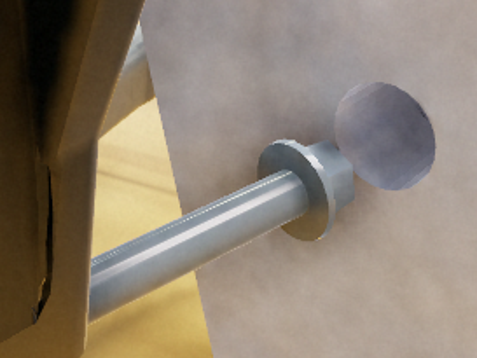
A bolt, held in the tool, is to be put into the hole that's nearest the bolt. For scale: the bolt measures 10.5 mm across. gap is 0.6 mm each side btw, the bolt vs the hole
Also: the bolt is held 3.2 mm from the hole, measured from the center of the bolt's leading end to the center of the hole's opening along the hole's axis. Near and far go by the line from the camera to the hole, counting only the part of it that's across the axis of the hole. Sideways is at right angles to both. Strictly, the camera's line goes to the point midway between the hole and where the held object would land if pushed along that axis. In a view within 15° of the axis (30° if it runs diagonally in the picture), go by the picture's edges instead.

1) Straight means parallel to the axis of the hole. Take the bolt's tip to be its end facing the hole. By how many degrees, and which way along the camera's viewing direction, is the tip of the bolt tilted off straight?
11° toward the camera
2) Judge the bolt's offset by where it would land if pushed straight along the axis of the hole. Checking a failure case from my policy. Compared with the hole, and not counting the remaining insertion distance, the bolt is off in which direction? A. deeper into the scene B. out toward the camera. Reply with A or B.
A
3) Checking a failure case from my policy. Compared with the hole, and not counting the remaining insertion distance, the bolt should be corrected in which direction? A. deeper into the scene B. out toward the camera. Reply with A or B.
B
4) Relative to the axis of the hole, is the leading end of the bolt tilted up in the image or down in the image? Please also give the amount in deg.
down, 7°
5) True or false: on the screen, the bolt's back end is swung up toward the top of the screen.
True
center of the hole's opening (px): [383, 137]
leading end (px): [334, 171]
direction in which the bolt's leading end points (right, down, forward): [0.73, -0.30, 0.62]
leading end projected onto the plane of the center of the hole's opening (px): [350, 160]
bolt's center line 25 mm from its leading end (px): [127, 273]
